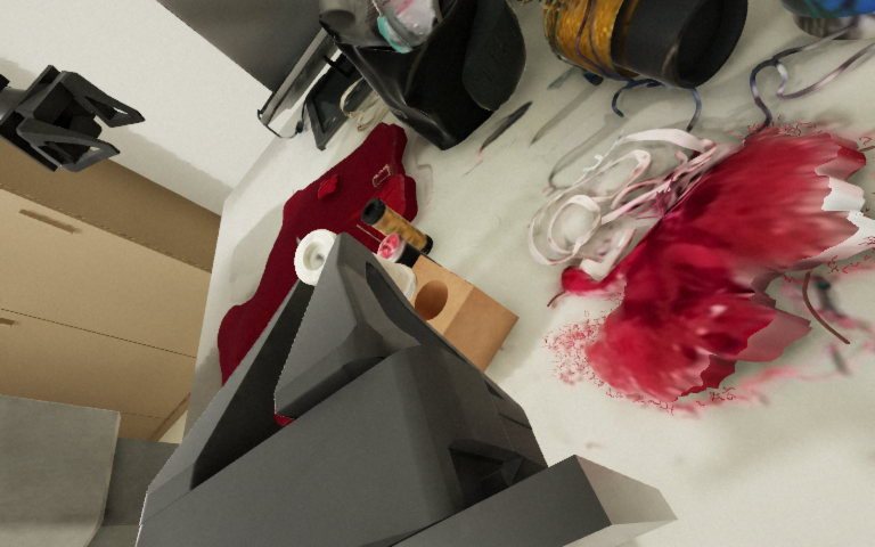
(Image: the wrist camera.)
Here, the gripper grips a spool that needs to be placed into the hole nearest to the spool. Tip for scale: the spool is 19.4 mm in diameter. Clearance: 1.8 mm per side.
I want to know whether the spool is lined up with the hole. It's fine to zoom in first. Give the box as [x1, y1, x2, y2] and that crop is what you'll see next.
[270, 170, 500, 400]
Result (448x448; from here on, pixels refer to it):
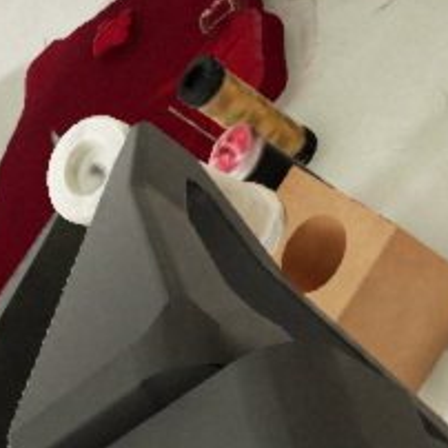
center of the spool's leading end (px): (253,225)
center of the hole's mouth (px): (312,252)
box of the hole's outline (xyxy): [281, 213, 346, 293]
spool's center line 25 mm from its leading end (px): (194,204)
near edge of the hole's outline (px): (338,267)
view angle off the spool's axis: 32°
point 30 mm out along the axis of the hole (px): (233,206)
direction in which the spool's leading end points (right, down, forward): [0.42, 0.21, 0.88]
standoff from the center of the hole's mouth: 23 mm
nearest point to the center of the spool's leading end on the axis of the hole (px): (252,217)
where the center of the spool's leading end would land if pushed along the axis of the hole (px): (314,260)
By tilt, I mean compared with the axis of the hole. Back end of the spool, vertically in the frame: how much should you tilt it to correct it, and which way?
6°, up
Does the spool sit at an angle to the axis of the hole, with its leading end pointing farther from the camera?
yes
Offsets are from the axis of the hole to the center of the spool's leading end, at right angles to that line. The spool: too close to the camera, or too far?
Too close
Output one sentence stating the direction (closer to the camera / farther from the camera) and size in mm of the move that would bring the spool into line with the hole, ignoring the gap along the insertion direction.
Move it 2 mm farther from the camera.
